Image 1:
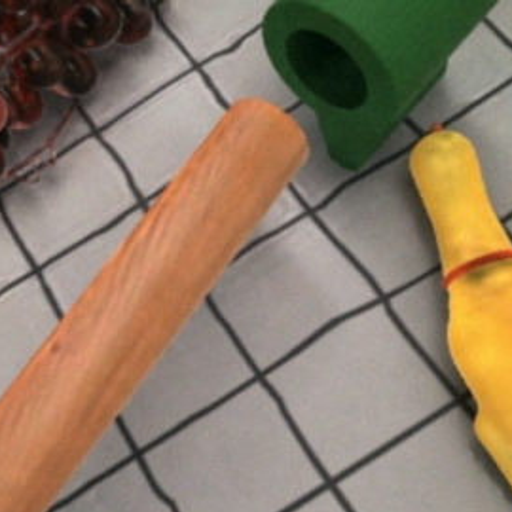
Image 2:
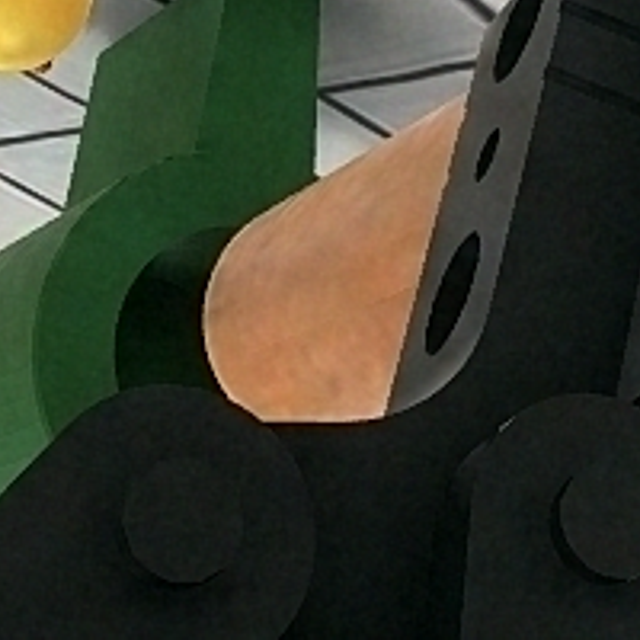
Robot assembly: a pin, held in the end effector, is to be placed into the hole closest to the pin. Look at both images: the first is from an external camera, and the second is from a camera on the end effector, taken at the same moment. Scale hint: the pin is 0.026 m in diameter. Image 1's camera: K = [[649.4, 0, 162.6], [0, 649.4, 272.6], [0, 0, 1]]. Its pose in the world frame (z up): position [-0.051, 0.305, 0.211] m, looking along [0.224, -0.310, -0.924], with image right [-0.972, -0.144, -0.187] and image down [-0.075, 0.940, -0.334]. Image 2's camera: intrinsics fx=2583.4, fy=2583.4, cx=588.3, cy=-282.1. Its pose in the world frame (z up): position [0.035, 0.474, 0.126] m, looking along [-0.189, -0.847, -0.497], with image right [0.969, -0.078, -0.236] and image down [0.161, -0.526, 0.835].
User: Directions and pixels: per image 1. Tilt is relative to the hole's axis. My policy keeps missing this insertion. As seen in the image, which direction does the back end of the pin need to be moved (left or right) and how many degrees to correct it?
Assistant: Left, 5 degrees
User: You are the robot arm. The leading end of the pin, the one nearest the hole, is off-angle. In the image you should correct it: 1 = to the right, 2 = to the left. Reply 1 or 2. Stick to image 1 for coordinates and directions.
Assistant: 1
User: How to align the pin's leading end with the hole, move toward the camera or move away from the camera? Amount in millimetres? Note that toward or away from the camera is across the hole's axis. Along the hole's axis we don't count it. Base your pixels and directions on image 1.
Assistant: 0.1 mm away
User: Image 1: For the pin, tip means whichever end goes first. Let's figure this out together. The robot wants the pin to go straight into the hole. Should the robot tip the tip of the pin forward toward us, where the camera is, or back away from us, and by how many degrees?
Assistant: Forward toward us, 8 degrees.
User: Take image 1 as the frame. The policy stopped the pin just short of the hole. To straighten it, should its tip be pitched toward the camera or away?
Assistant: Its tip should be pitched toward the camera.
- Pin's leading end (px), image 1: (270, 130)
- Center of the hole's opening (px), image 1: (325, 70)
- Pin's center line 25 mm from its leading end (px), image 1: (221, 195)
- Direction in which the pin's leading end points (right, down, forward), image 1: [0.59, -0.77, 0.26]
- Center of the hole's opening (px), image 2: (235, 352)
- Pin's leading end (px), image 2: (319, 320)
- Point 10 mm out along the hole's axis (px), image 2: (268, 340)
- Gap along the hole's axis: 24.6 mm
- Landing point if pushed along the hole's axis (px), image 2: (234, 353)
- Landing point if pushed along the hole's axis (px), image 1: (325, 70)
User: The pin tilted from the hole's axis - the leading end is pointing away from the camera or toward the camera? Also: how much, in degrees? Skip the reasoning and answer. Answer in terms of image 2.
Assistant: 9 degrees away
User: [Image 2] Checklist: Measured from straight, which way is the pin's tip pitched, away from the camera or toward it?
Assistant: The tip is pitched 9° away from the camera.
